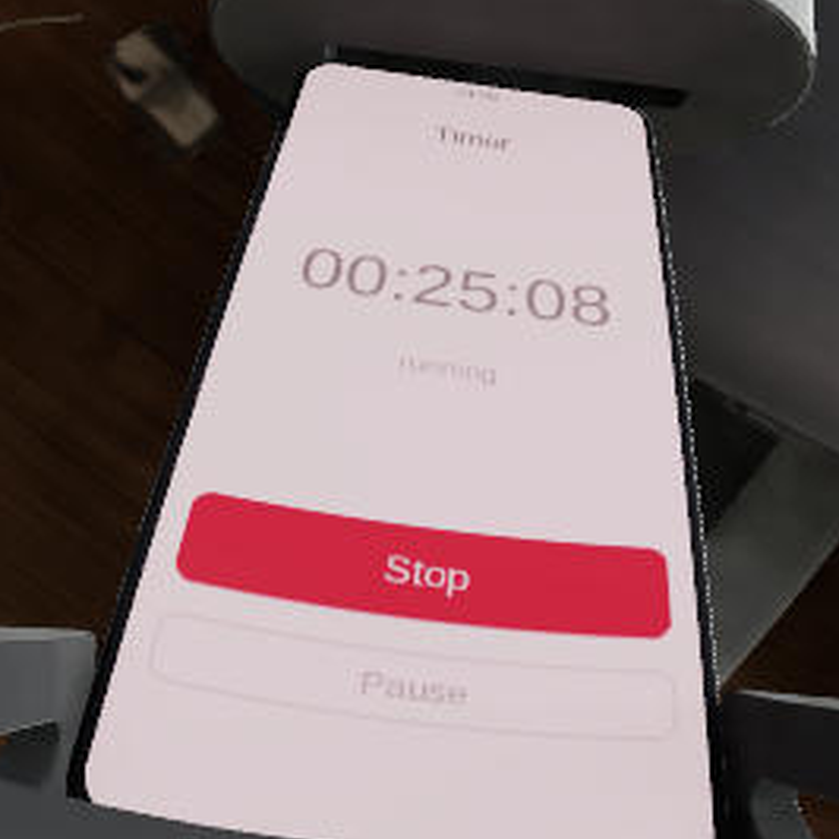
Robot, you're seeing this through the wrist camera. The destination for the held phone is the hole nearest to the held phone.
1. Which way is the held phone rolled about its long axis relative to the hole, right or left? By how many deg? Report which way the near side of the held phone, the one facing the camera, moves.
left, 1 degree
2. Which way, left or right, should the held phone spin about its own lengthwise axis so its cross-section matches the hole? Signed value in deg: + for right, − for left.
1
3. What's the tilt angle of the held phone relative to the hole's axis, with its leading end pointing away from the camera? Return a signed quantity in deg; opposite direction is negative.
35
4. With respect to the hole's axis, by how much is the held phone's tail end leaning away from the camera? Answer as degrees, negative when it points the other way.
-35
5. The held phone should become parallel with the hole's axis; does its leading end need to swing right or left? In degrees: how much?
right, 1 degree
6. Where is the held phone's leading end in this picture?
(475, 95)
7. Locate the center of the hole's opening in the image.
(508, 79)
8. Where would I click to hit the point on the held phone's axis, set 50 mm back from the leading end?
(458, 255)
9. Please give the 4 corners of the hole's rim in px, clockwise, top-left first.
(325, 43), (693, 90), (677, 109), (327, 65)
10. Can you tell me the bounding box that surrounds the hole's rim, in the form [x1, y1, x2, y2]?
[325, 43, 693, 109]
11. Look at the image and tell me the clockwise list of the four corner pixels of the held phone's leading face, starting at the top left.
(322, 55), (633, 99), (624, 133), (320, 89)
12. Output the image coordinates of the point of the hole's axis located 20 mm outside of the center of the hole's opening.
(499, 168)
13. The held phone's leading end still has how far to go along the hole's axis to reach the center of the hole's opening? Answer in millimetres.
3.8 mm
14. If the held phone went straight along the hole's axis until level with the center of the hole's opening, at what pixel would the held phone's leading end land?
(477, 79)
